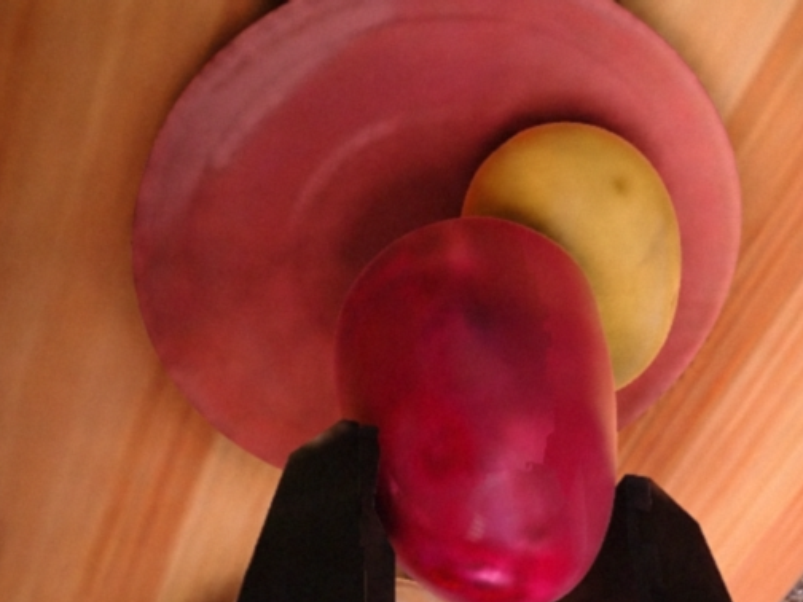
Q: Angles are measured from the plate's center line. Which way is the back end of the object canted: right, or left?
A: It's canted left.

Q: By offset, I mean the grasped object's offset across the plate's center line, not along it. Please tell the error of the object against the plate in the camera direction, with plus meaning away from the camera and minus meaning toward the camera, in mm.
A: -4.9 mm

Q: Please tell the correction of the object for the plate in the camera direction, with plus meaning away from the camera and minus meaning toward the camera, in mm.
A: +4.9 mm

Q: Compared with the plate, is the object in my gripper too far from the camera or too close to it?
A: It's too close to the camera.
